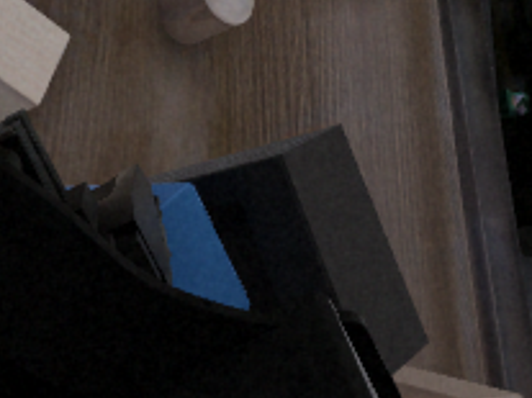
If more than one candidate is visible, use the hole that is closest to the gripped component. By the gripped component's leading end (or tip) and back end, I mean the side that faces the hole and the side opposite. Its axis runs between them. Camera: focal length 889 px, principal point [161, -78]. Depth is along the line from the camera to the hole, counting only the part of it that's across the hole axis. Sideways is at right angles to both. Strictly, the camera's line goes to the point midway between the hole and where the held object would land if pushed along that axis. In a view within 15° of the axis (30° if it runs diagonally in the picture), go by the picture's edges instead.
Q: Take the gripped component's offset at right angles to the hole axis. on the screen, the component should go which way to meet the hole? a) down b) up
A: a
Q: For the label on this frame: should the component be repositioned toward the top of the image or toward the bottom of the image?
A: Bottom
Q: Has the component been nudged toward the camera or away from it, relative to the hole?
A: Toward it
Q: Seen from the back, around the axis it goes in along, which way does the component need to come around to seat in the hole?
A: Counterclockwise
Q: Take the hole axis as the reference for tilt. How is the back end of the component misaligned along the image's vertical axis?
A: Tilted down
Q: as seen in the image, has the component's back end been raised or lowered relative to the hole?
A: it's been lowered.
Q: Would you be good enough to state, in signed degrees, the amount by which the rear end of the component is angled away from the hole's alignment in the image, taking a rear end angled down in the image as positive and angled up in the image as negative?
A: +11°
